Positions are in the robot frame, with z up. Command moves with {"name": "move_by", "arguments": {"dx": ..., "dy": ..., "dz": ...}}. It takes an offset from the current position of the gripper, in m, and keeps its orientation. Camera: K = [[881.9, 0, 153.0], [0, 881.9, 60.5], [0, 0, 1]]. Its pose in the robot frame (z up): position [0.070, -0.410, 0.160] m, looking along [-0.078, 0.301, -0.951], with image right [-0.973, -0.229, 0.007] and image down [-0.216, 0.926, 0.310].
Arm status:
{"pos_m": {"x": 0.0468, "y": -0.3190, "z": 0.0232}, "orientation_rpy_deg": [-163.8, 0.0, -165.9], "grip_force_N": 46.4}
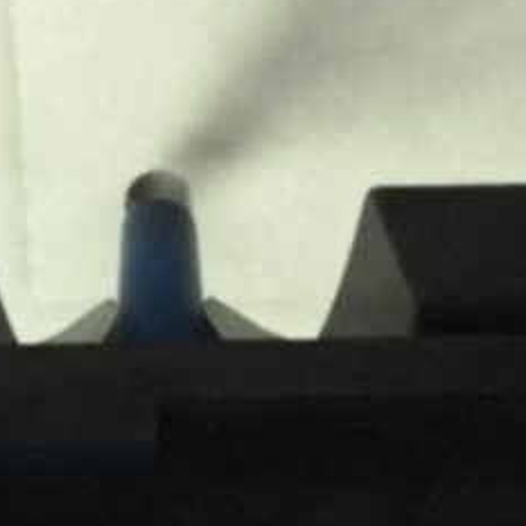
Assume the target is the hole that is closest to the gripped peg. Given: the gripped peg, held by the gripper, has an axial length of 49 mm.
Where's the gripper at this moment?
{"x": 0.0468, "y": -0.3190, "z": 0.0232}
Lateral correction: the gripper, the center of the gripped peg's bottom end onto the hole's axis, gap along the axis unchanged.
{"name": "move_by", "arguments": {"dx": -0.0004, "dy": 0.0018, "dz": 0.0000}}
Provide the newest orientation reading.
[-163.8, 0.0, -165.9]
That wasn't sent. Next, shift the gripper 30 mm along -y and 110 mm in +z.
{"name": "move_by", "arguments": {"dx": 0.0000, "dy": -0.0300, "dz": 0.1100}}
